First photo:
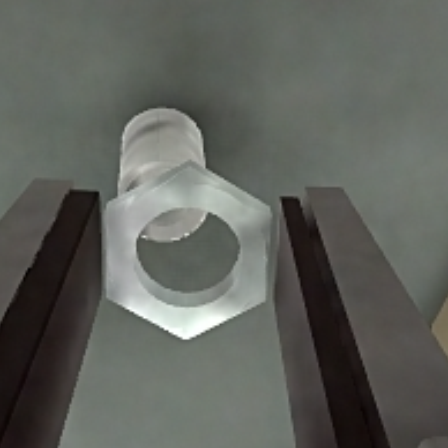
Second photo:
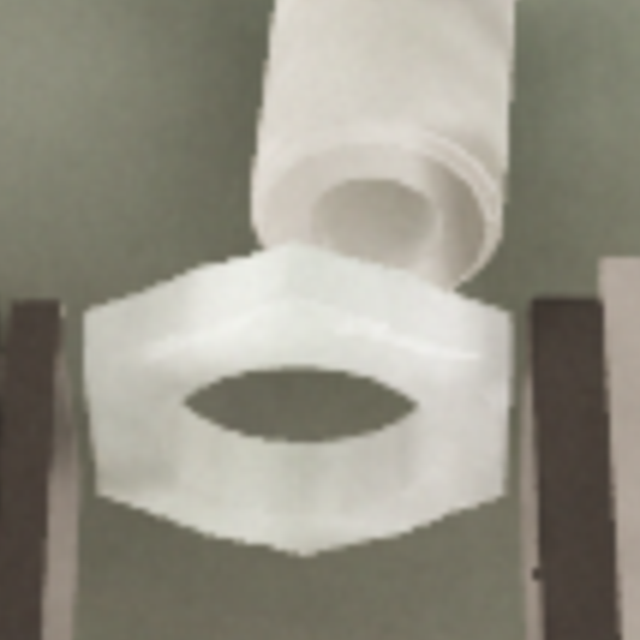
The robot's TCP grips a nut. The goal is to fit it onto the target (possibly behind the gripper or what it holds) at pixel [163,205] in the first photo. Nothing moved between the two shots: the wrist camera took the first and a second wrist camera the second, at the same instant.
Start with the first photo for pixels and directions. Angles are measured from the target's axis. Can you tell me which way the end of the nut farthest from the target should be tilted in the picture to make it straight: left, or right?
Right
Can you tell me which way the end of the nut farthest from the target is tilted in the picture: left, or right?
Left
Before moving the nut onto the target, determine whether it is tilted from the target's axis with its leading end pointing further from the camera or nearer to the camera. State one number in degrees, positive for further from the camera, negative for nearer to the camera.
10
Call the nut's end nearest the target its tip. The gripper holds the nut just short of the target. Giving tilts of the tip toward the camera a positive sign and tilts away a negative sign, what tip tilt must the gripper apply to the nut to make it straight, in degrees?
+10°
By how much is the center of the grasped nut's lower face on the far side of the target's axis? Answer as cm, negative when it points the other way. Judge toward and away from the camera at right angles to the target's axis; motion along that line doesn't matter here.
0.0
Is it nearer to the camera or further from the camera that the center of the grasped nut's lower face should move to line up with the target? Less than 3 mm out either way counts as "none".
none
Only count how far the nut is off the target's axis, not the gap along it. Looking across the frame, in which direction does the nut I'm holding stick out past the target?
To the right.
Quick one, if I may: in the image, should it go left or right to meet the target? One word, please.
left
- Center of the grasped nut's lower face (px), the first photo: (188, 245)
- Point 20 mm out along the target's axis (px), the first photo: (165, 305)
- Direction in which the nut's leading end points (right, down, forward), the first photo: [-0.05, -0.34, 0.94]
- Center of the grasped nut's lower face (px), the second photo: (300, 369)
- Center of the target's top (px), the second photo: (376, 226)
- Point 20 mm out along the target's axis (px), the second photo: (344, 579)
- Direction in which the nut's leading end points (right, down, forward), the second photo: [-0.01, -0.84, 0.54]
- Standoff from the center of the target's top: 0.9 cm
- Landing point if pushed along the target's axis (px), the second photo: (316, 220)
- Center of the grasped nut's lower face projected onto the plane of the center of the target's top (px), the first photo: (185, 206)
